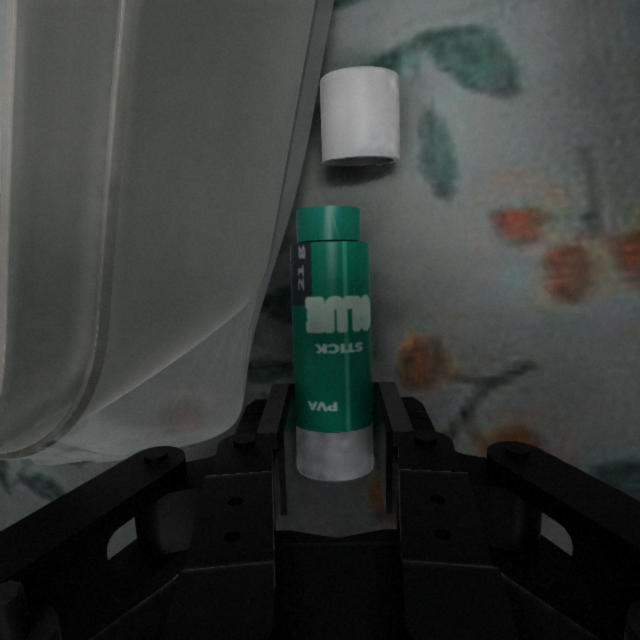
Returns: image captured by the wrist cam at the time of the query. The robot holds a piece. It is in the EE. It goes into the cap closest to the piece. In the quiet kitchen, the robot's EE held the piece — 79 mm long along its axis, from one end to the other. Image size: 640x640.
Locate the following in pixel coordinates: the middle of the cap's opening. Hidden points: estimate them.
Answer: [360, 161]
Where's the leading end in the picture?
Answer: [328, 210]
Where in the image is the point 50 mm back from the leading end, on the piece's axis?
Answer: [332, 374]
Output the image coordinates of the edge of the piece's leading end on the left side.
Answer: [296, 211]
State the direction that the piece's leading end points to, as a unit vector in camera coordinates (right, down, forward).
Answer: [-0.03, -1.00, -0.06]
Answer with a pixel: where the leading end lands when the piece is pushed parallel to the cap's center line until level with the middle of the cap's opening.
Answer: [326, 158]
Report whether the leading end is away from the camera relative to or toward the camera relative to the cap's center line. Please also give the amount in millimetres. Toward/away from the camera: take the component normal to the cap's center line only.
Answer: Hard to tell from this view: somewhere between 19.0 mm toward and 8.0 mm toward. A closer look or another angle would help.
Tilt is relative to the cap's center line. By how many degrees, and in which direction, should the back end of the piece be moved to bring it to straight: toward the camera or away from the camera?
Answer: 6.7°, away from the camera
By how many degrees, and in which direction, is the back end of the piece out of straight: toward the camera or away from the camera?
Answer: 6.7°, toward the camera
